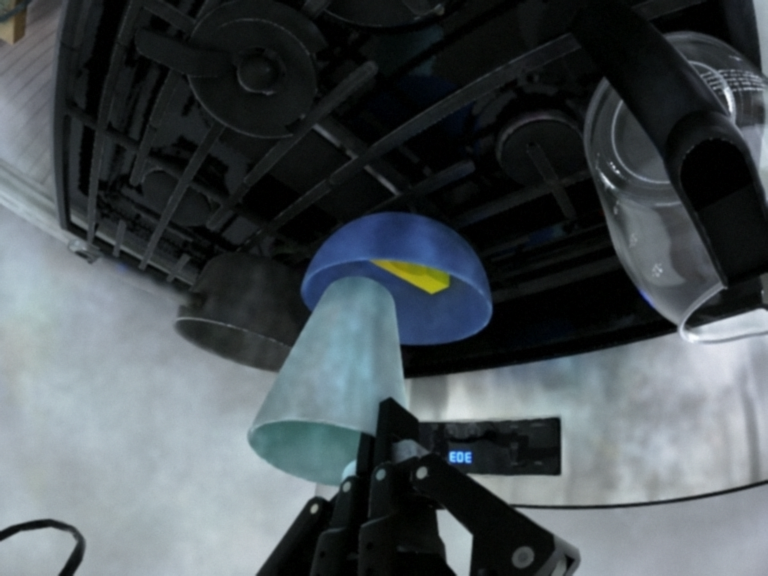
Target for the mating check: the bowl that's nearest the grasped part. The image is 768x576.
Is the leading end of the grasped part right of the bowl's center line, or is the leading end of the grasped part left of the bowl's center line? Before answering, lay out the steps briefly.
Leading end at (358,303), bowl at (394,311)
Gap along the axis ≈ 13.8 mm
Pushed straight in, it lands at (361,288)
Its miss has a component of 36.5 px left
Scale that way ≈ 1.2 px/mm
Offset = 36.5 / 1.2 = 30.4 mm
Answer: left
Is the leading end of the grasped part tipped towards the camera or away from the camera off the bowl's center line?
away
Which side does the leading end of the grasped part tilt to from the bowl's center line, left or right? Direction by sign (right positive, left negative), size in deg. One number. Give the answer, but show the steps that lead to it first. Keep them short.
Leading end at (358,303)
50 mm back along its center line: (348,352)
If it were straight, that would be at (347,366)
The difference has a component of 0.8 px right
At about 1.45 px/mm, that's 0.8 / 1.45 = 0.6 mm
Its rear end leans asin(0.6 / 50) = 1° that way, so its leading end points left
Answer: -1
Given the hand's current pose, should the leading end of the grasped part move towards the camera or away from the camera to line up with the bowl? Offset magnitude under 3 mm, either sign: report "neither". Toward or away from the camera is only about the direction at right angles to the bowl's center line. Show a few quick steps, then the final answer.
Leading end at (358,303), bowl at (394,311)
Gap along the axis ≈ 13.8 mm
Pushed straight in, it lands at (361,288)
Its miss has a component of 18.4 px towards the camera
Scale that way ≈ 0.52 px/mm
Offset = 18.4 / 0.52 = 35.4 mm
Answer: away
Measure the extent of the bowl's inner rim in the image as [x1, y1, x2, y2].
[303, 260, 489, 343]
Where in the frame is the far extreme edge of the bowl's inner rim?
(387,341)
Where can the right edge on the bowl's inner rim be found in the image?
(483,324)
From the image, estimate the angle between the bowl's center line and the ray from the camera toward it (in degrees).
66°
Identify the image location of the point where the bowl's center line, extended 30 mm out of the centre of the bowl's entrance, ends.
(390,343)
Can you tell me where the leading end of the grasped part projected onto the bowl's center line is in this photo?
(393,326)
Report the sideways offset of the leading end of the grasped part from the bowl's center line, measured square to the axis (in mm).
46.5 mm
